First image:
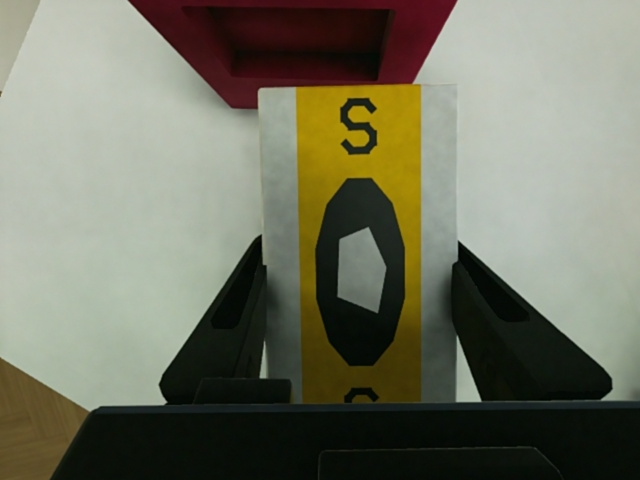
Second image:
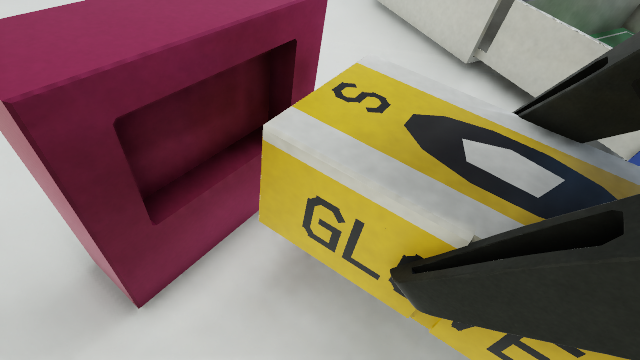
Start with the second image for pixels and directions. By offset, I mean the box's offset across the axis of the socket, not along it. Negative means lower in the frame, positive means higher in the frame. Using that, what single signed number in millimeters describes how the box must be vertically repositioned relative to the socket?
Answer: -17 mm
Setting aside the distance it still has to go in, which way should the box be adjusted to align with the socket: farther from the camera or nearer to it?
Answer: Nearer
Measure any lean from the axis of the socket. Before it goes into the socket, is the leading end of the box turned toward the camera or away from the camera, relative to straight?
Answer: toward
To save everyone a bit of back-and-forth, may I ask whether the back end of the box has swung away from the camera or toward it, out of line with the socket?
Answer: Away
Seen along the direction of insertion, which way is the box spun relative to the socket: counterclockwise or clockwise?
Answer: It's spun clockwise.
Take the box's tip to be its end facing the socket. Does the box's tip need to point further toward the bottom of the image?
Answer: No
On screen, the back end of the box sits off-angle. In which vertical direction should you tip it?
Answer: Down
